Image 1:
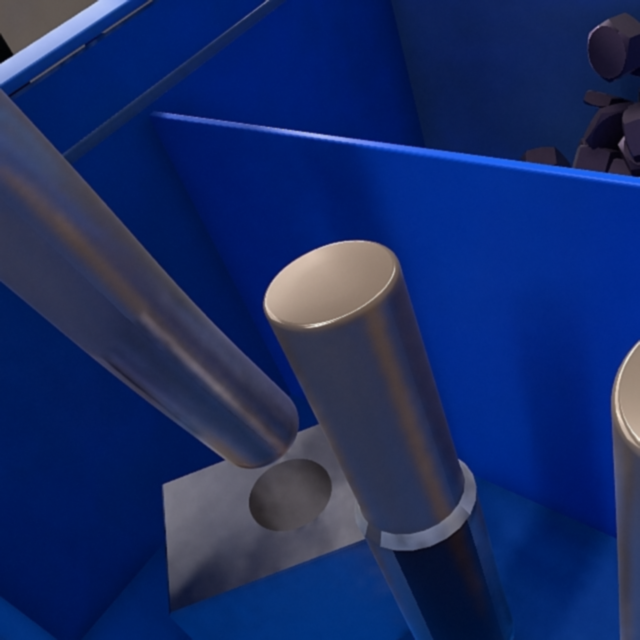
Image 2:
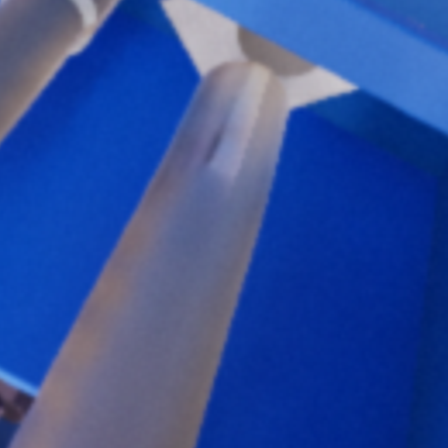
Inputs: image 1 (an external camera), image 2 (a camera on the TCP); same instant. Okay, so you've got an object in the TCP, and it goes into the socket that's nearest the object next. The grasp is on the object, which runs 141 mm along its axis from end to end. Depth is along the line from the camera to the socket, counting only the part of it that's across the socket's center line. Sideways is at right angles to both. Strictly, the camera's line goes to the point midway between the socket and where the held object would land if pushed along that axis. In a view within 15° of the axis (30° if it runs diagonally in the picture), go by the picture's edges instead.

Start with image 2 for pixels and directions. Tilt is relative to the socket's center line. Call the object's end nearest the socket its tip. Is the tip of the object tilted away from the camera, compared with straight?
Yes
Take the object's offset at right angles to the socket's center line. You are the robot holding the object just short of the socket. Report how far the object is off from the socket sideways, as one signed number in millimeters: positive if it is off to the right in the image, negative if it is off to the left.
-2.3 mm
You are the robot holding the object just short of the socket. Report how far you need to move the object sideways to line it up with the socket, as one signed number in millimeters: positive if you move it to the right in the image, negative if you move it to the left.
+2.3 mm
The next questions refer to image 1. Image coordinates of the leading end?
(262, 433)
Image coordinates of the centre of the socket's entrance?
(289, 493)
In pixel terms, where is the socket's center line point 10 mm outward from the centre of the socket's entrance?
(275, 469)
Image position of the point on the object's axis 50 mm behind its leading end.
(113, 294)
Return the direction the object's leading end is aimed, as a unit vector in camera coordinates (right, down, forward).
[0.42, 0.56, 0.72]
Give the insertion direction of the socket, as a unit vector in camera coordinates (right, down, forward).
[0.30, 0.70, 0.65]
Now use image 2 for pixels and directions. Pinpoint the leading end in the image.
(243, 98)
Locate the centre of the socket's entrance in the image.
(282, 40)
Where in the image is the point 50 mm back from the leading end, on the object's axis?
(188, 236)
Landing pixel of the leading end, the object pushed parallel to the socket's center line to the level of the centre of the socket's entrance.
(271, 38)
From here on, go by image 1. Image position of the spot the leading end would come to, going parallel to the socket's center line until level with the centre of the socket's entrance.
(299, 494)
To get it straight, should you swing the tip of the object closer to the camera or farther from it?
closer
